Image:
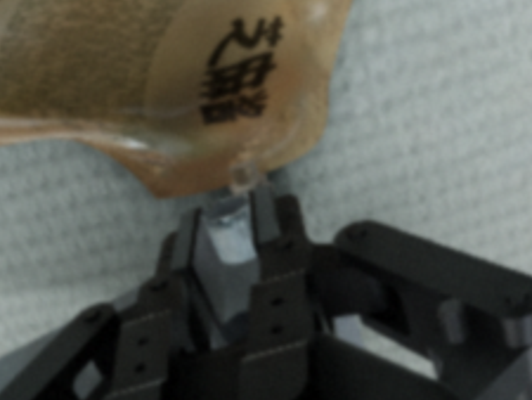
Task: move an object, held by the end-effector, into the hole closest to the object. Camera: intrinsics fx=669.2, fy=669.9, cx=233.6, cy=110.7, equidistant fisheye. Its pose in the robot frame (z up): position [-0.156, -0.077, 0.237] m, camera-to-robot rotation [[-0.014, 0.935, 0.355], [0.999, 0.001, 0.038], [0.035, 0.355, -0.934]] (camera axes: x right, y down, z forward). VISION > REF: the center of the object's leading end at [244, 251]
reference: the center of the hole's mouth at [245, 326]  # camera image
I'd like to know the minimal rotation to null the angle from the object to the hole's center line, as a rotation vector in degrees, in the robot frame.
[-2, 6, -1]

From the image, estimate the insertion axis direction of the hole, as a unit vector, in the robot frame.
[0.94, 0.34, 0.00]
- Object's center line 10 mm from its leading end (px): [233, 224]
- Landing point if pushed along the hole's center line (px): [271, 315]
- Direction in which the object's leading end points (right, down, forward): [0.35, 0.91, 0.23]

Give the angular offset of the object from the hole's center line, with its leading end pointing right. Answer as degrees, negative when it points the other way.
0

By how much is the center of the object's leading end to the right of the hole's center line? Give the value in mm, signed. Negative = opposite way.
9.2
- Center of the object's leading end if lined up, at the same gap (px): [217, 263]
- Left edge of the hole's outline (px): [221, 336]
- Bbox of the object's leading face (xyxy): [221, 238, 268, 265]
